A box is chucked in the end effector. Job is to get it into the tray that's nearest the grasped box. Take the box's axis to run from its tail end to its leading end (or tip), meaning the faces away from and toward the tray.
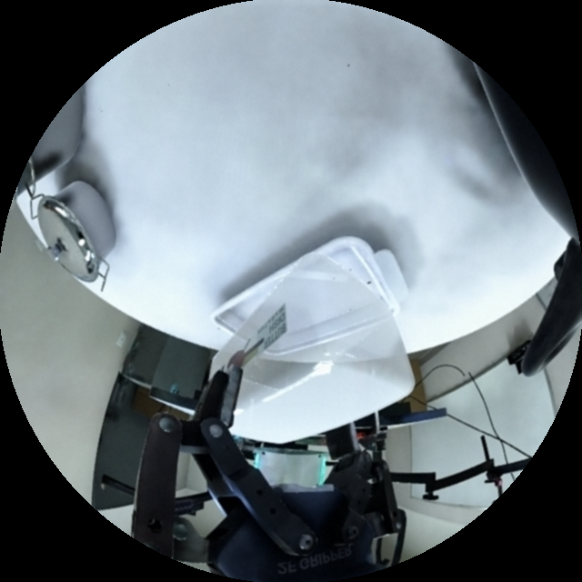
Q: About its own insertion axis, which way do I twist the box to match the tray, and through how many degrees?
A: Clockwise, through 13 degrees.
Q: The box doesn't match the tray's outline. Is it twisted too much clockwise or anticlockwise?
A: anticlockwise
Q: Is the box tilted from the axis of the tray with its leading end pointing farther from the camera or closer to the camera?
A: farther
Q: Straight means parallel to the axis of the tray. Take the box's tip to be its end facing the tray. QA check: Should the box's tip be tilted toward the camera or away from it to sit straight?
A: The tip should be tilted 13° toward the camera.
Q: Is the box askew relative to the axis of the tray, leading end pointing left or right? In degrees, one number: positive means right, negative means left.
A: -4
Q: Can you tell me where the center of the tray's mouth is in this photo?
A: [299, 319]
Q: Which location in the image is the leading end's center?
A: [292, 345]
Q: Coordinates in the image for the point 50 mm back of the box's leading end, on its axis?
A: [293, 404]
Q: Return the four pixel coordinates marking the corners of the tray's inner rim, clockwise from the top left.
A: [209, 319], [356, 239], [398, 314], [272, 355]
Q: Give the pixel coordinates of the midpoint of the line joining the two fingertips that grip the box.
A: [289, 385]
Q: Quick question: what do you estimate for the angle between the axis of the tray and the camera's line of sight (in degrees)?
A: 56°
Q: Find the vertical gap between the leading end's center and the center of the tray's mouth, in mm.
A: 24.8 mm
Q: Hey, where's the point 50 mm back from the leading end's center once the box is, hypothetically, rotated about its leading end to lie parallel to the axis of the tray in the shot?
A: [287, 408]
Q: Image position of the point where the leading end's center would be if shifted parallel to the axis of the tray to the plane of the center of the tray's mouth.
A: [294, 319]
